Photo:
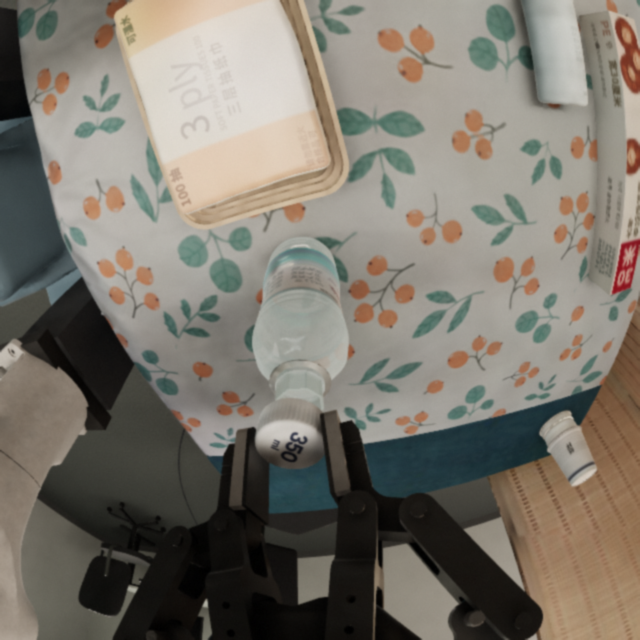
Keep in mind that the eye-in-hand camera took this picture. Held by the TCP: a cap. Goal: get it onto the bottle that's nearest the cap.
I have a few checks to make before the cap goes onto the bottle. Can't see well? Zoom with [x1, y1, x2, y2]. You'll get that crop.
[230, 340, 350, 460]
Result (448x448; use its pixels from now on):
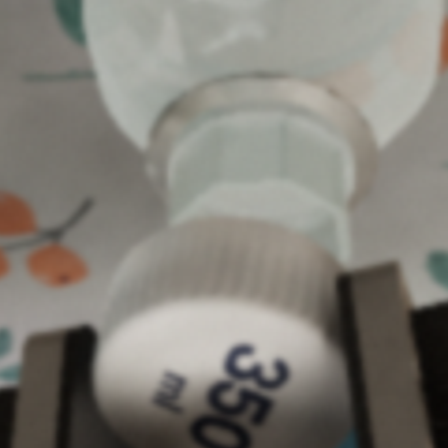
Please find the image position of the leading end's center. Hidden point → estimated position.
(235, 313)
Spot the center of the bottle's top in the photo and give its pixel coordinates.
(261, 241)
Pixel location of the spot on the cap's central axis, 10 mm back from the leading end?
(228, 373)
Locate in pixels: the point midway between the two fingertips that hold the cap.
(234, 389)
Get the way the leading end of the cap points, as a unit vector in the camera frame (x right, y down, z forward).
[0.01, -0.41, 0.91]
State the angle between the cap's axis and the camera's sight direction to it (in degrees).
43
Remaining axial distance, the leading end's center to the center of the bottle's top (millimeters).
17.0 mm
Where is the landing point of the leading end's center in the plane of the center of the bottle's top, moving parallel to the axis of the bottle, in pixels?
(237, 207)
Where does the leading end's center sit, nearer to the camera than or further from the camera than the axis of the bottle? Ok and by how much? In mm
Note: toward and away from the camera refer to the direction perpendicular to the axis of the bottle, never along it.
6.5 mm nearer
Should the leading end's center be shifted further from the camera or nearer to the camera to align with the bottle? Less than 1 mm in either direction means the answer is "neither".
Further
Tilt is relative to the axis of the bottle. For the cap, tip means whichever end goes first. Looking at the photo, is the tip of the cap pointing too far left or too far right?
It's pointing too far right.
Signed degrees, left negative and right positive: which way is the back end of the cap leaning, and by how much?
-4°
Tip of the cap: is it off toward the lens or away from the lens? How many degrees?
Away from the lens, 10°
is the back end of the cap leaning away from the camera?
no
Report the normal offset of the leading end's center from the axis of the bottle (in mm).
7.2
